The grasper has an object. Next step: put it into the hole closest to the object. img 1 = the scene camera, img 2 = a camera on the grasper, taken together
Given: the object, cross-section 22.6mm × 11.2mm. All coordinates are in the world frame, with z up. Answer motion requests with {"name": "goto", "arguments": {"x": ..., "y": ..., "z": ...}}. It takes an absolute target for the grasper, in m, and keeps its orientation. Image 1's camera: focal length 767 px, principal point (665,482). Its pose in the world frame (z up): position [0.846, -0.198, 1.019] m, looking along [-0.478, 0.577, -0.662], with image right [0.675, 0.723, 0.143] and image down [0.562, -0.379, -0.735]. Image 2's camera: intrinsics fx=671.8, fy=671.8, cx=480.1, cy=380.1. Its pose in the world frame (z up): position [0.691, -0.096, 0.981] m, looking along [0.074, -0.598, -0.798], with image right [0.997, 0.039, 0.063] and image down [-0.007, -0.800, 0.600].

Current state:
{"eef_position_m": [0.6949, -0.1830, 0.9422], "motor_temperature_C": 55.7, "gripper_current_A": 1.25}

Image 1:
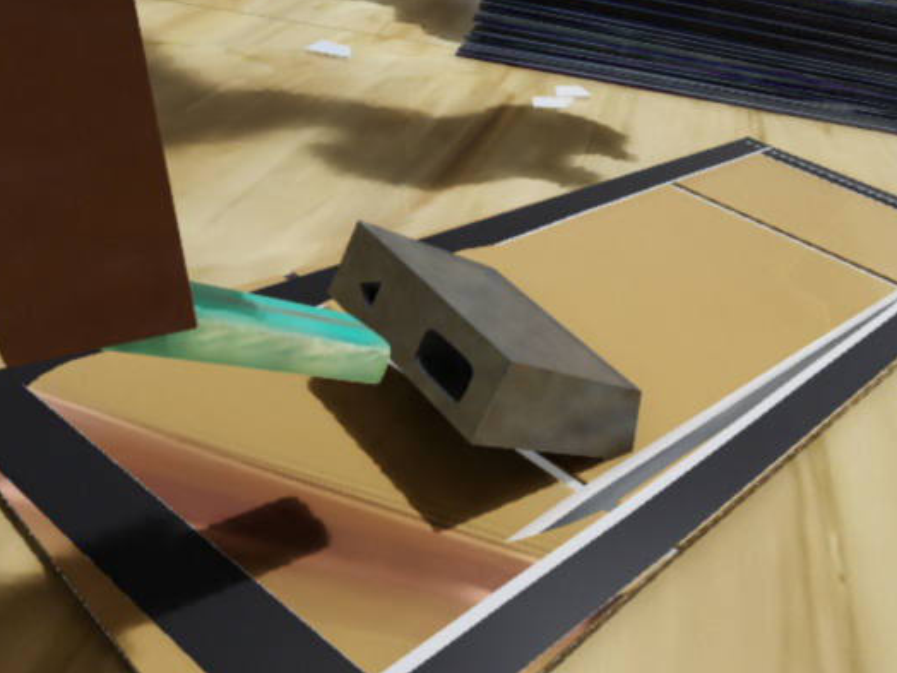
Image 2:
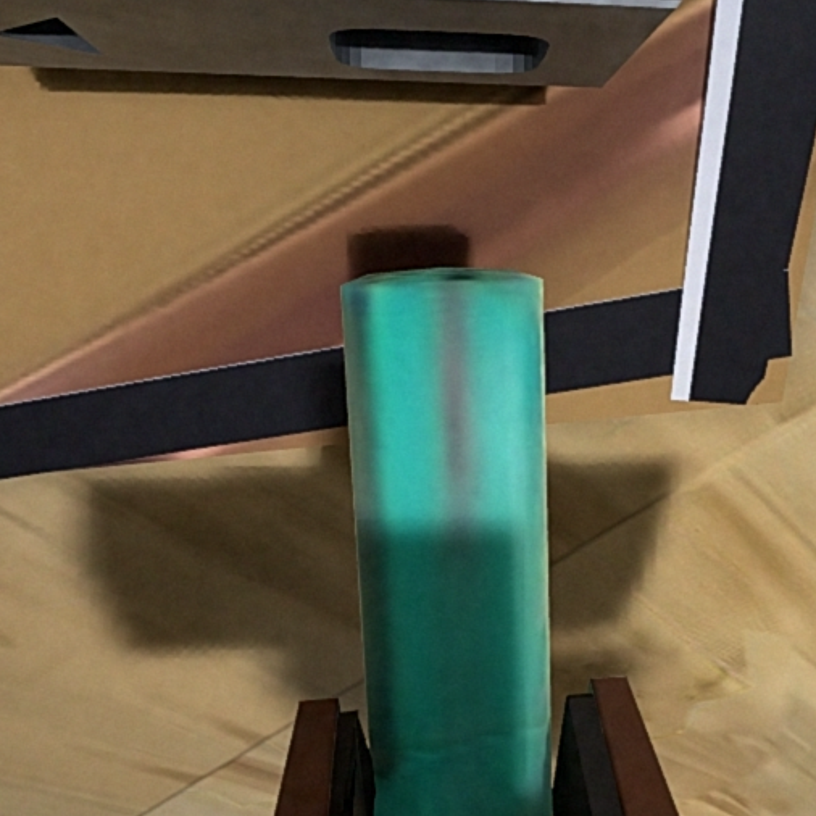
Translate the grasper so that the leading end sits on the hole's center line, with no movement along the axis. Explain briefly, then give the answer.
Now at [0.6949, -0.1830, 0.9422]
Move by [-0.0002, -0.0002, -0.0003]
x: 0.6949 - 0.0002 = 0.6947
y: -0.1830 - 0.0002 = -0.1832
z: 0.9422 - 0.0003 = 0.9419
Final answer: {"name": "goto", "arguments": {"x": 0.6947, "y": -0.1832, "z": 0.9419}}
